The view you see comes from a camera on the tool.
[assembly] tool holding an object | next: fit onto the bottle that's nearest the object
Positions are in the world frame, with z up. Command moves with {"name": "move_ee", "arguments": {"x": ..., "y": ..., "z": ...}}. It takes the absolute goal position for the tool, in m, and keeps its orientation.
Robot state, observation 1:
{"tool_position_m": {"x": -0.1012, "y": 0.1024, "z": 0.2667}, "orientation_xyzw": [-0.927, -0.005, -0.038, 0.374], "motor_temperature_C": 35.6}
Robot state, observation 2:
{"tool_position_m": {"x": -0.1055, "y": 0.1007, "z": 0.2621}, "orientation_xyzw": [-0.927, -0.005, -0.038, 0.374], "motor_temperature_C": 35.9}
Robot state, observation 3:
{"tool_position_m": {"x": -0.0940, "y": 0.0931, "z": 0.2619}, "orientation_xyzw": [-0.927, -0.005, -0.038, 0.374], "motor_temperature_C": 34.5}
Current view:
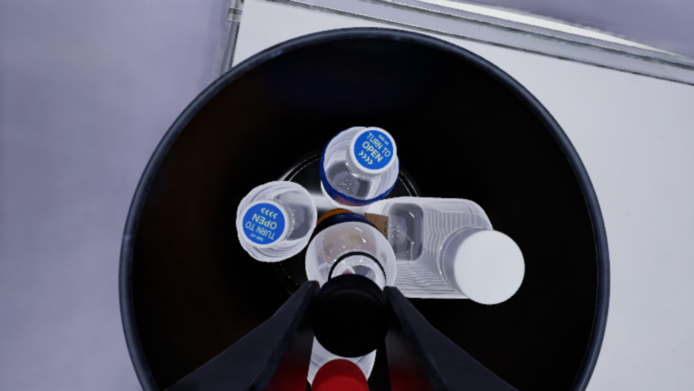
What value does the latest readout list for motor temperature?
34.5 C

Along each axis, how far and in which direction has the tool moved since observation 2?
{"x": 0.0115, "y": -0.0076, "z": -0.0002}
